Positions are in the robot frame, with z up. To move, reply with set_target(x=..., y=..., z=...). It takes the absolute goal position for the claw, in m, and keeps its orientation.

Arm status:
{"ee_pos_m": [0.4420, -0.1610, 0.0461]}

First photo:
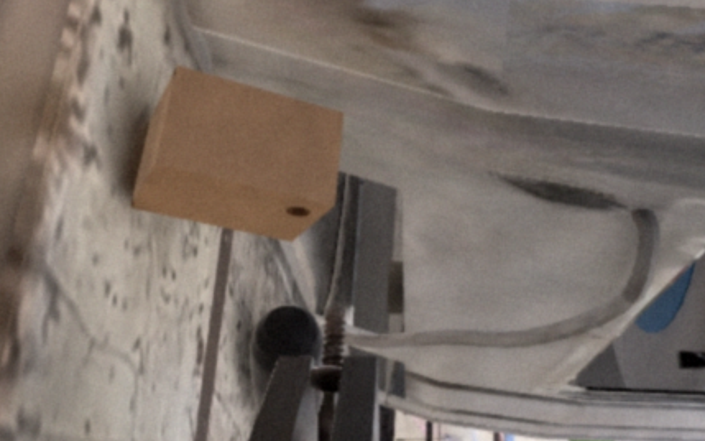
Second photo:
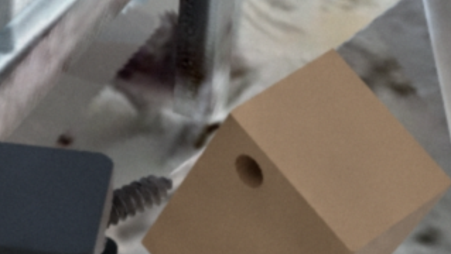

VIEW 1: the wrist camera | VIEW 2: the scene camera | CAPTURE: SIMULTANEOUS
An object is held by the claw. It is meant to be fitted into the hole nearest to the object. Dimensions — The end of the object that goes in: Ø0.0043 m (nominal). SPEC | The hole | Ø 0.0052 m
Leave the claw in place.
set_target(x=0.4420, y=-0.1610, z=0.0461)
